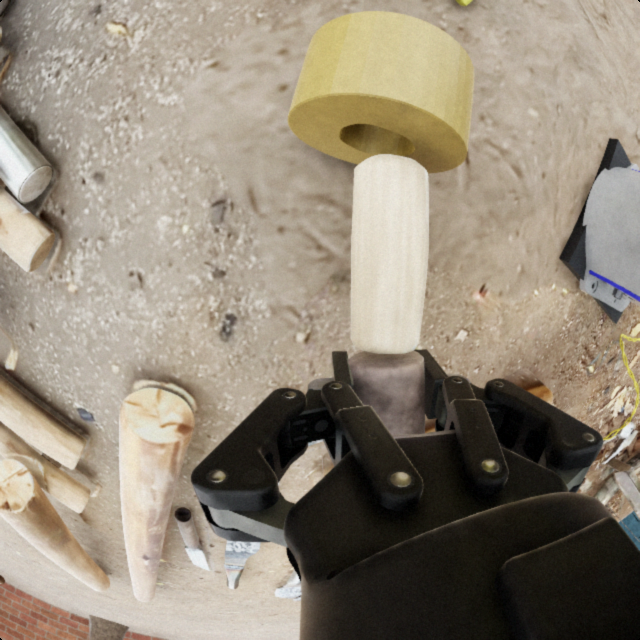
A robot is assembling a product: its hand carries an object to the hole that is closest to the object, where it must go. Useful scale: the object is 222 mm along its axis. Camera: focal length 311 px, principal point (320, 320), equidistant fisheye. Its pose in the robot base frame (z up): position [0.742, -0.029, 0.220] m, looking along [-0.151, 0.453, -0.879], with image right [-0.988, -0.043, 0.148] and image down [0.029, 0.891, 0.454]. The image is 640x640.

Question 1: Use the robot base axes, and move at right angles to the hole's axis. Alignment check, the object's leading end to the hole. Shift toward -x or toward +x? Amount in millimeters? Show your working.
Move to the right ≈ -8.4 mm, along [-0.94, 0.12, 0.32]
Move further from the camera ≈ 4.6 mm, along [-0.27, 0.29, -0.92]
x: -8.4 × -0.94 + 4.6 × -0.27 = 6.7 mm
=> +x, 6.7 mm
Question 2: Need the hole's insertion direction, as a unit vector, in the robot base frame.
[-0.20, -0.95, -0.24]
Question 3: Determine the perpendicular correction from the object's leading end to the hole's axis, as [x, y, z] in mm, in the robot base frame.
[6.6, 0.3, -6.9]
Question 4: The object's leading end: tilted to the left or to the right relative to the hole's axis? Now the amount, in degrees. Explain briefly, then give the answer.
Leading end at (388, 164)
50 mm back along its center line: (391, 261)
If it were straight, that would be at (368, 259)
The difference has a component of 22.3 px to the right
At about 2.04 px/mm, that's 22.3 / 2.04 = 10.9 mm
Its rear end leans asin(10.9 / 50) = 13° that way, so its leading end points to the left
=> Left, 13°
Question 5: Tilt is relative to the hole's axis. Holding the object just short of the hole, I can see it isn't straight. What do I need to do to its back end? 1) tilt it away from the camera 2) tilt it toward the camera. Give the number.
1
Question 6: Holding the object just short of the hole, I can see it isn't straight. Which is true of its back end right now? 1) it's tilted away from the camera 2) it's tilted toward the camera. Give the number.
2
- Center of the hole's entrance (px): (376, 141)
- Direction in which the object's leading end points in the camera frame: [0.00, -0.99, -0.11]
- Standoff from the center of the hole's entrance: 13.4 mm
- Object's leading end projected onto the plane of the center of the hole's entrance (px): (392, 141)
